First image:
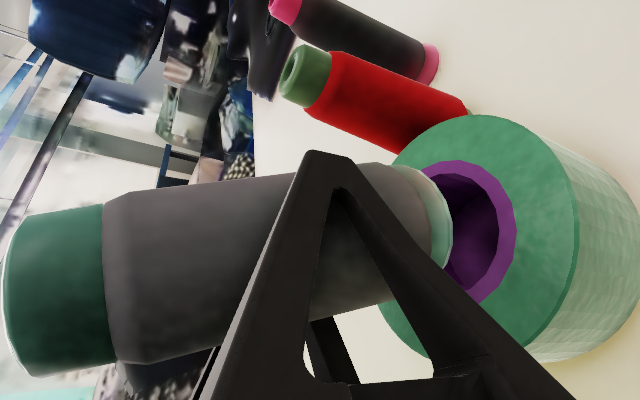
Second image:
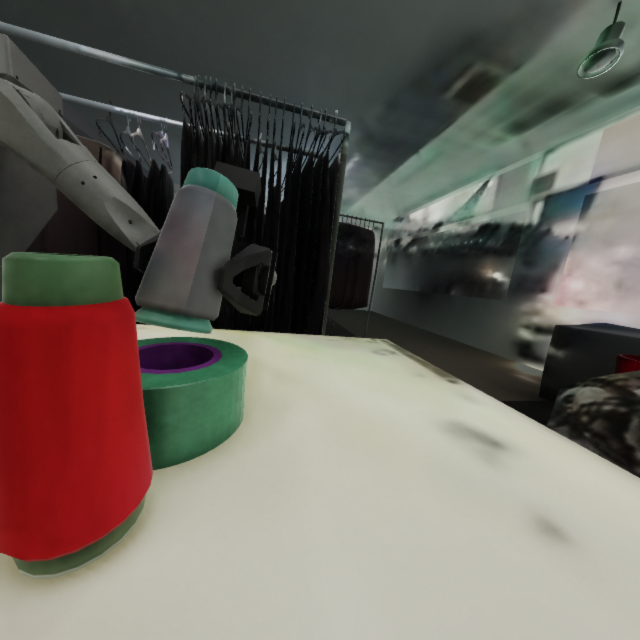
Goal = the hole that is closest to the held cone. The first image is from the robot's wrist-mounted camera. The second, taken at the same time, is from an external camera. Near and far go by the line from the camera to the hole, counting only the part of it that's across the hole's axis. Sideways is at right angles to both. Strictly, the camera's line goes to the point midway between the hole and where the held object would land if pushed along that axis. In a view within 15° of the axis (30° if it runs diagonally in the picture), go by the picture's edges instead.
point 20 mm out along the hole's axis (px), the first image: (402, 224)
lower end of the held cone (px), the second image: (174, 327)
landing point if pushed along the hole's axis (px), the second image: (174, 355)
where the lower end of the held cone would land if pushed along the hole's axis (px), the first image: (437, 232)
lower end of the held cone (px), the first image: (400, 224)
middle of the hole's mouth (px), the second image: (173, 355)

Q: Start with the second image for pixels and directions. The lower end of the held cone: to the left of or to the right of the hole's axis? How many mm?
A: 0 mm
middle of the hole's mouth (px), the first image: (437, 232)
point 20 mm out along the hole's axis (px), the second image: (174, 328)

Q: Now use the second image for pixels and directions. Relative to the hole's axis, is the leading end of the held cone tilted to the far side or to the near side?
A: near side

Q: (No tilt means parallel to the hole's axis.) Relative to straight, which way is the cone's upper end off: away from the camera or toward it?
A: Its upper end is off away from the camera.
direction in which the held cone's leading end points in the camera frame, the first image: [0.87, -0.07, 0.49]
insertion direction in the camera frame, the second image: [-0.11, 0.98, 0.17]
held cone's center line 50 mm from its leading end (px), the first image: (284, 242)
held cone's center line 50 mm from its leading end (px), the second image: (191, 260)
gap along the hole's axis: 21 mm

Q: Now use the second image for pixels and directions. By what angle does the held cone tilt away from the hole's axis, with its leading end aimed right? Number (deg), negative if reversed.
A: -12

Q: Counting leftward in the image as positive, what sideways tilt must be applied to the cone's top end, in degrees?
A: 12°
